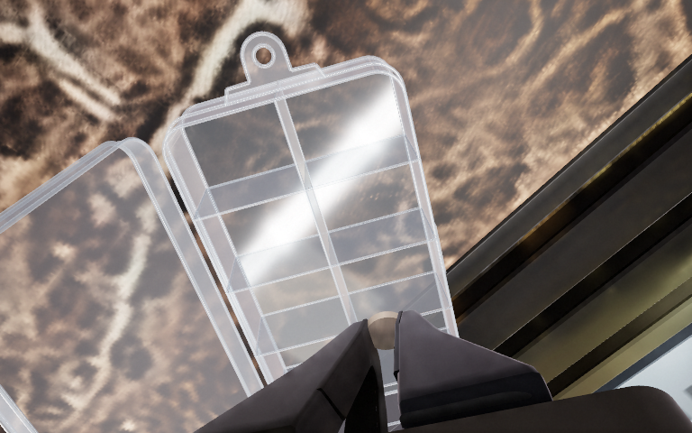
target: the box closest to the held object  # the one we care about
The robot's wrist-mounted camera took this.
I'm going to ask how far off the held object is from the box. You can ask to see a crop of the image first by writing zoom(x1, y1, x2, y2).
zoom(270, 213, 490, 433)
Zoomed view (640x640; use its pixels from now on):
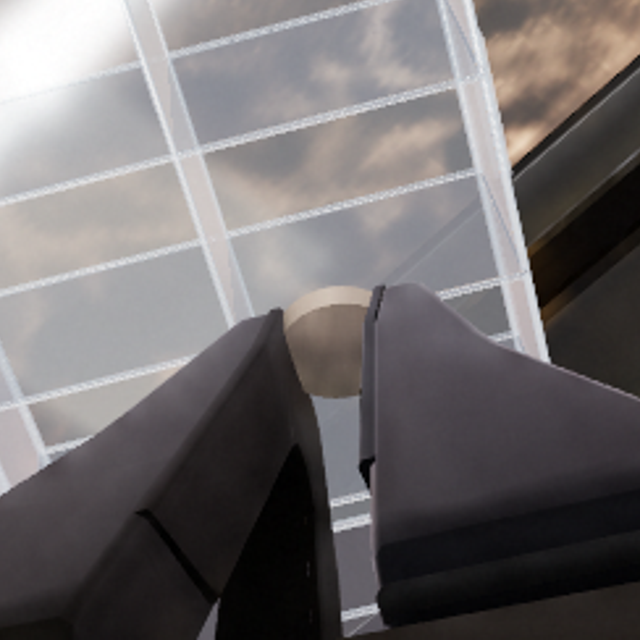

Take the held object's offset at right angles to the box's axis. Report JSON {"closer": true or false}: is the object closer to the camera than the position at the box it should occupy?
{"closer": false}

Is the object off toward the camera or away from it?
away

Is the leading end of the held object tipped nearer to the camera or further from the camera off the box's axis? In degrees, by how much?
2.4° nearer

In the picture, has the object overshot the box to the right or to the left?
It has overshot to the left.
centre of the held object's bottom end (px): (336, 325)
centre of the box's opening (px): (355, 216)
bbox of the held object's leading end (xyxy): [274, 277, 398, 371]
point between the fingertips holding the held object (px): (346, 353)
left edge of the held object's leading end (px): (275, 337)
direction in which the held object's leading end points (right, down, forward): [-0.04, -0.52, 0.86]
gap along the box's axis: 10 mm
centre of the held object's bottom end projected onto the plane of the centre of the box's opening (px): (323, 263)
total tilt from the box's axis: 3.4°
